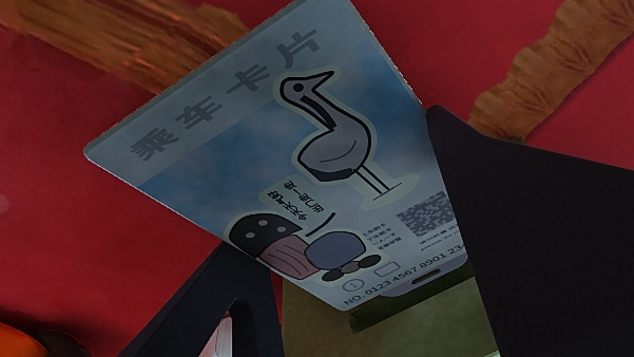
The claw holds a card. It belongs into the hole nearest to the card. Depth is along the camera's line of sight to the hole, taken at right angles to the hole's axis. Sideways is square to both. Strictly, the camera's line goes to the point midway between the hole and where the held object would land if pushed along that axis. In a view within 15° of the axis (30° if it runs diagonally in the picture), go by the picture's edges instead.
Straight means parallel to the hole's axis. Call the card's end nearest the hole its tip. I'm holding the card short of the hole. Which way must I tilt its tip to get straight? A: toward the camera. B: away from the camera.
A
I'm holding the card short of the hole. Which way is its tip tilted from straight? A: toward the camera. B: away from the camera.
B
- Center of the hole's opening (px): [434, 283]
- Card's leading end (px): [430, 280]
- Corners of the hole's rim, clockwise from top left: [348, 314], [522, 228], [532, 247], [350, 336]
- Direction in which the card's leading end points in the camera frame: [0.51, 0.56, 0.65]
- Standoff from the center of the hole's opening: 2.3 mm
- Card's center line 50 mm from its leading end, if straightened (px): [336, 179]
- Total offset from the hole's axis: 0.1 mm
